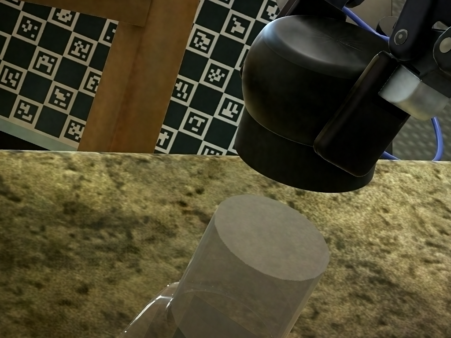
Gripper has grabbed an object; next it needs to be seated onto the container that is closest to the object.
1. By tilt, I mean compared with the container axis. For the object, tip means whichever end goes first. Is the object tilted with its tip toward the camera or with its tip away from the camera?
It's tilted 6° with its tip toward the camera.
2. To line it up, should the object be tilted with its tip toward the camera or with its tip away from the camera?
Tilt it 6° with its tip away from the camera.
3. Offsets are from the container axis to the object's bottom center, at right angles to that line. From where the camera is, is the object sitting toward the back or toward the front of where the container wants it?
back
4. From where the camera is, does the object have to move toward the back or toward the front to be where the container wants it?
front
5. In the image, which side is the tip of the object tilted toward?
Right
